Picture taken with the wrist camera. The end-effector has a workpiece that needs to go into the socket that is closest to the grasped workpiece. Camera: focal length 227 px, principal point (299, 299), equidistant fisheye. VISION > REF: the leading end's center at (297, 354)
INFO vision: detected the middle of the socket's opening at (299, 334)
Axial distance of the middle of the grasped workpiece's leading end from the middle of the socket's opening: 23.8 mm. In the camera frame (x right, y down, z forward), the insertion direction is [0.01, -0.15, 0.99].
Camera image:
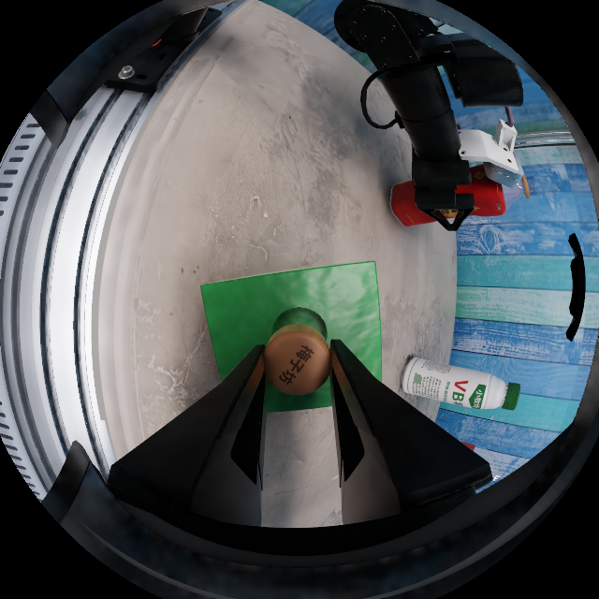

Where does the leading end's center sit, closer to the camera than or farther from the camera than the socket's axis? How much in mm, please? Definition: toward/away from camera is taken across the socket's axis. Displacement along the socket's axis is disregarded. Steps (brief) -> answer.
Leading end at (297, 354), socket at (299, 334)
Gap along the axis ≈ 23.8 mm
Pushed straight in, it lands at (298, 338)
Its miss has a component of 3.7 px farther from the camera
Scale that way ≈ 1.64 px/mm
Offset = 3.7 / 1.64 = 2.3 mm
Final answer: 2.3 mm farther

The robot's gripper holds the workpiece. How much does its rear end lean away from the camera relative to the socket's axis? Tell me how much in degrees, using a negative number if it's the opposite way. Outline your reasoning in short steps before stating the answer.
Leading end at (297, 354)
10 mm back along its center line: (297, 361)
If it were straight, that would be at (297, 362)
The difference has a component of 1.3 px closer to the camera
At about 2.06 px/mm, that's 1.3 / 2.06 = 0.6 mm
Its rear end leans asin(0.6 / 10) = 3° that way, so its leading end points farther from the camera
Final answer: -3
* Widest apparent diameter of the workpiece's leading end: 63 px
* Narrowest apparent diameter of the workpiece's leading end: 58 px
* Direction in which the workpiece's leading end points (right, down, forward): [0.01, -0.09, 1.00]
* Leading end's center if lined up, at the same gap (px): (298, 349)
